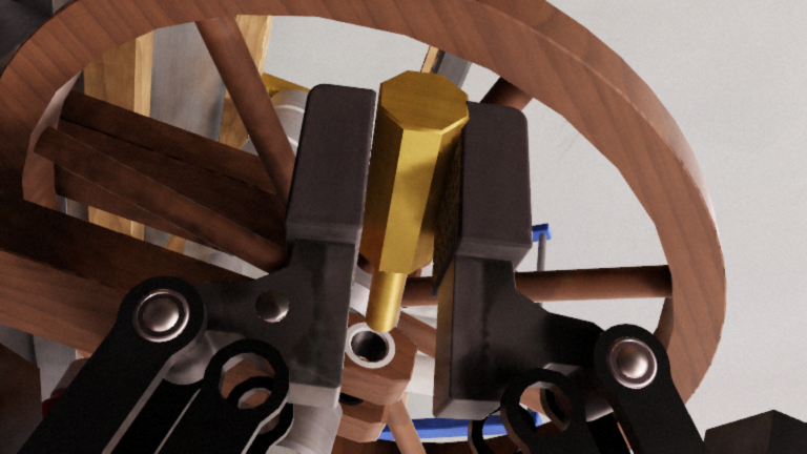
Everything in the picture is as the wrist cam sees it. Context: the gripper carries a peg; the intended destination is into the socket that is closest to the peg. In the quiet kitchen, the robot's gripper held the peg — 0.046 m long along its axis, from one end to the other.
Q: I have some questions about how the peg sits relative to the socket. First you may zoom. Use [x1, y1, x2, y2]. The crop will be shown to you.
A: [310, 190, 530, 410]
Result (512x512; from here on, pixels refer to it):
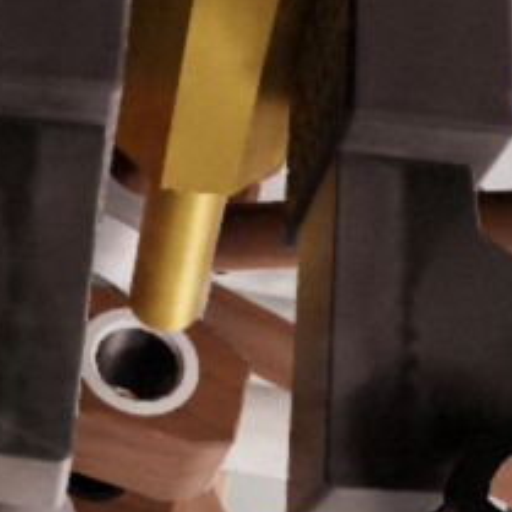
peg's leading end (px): (164,307)
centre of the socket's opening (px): (138,361)
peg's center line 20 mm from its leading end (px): (199,127)
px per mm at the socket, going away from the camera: 11.4

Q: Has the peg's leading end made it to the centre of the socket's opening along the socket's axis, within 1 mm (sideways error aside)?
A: no
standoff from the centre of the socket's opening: 7.2 mm
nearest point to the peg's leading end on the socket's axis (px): (161,302)
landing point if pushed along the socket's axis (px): (140,365)

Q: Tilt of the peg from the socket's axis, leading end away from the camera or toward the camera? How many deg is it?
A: away, 6 degrees

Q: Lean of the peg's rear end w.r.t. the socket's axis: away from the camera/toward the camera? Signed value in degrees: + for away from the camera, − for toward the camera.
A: -6

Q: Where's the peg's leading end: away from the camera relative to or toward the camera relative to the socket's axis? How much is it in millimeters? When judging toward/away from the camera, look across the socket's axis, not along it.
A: toward, 0.3 mm

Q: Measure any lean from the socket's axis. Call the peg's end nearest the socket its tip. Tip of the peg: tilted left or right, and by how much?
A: Right by 6°

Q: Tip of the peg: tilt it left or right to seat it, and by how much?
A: Left by 6°
